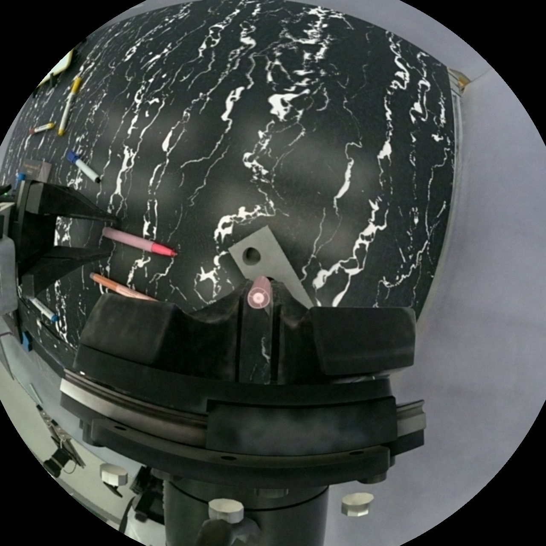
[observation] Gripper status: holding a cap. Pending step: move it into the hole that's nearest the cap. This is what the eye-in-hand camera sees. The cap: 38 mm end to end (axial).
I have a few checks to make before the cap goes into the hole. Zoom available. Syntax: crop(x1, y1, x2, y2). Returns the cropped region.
crop(220, 230, 320, 330)
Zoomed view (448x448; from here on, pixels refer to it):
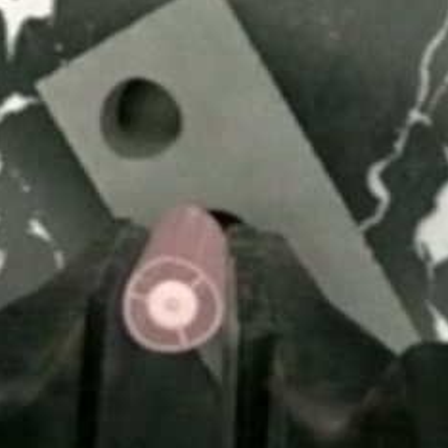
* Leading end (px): (187, 241)
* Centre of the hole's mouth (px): (218, 250)
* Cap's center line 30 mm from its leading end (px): (176, 288)
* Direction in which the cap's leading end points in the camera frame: [0.00, -0.16, 0.99]
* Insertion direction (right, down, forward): [0.00, -0.16, 0.99]
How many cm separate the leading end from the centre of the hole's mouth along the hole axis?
Can't tell exactly when looking along the axis: roughly 0.20 to 1.90 cm. A look from the side would settle it.
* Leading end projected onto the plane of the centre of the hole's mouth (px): (189, 233)
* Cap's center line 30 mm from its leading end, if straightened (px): (175, 288)
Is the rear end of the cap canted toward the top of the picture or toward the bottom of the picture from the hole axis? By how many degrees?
0°
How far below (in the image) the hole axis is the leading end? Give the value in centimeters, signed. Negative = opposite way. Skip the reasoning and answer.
-0.30
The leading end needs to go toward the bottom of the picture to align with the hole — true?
Yes
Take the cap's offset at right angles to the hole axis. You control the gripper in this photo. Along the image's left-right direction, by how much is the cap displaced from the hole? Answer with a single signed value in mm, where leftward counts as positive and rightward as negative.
+4.9 mm
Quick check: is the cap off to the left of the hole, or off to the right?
It's off to the left.
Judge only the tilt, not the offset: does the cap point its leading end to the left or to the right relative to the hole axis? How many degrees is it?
0°
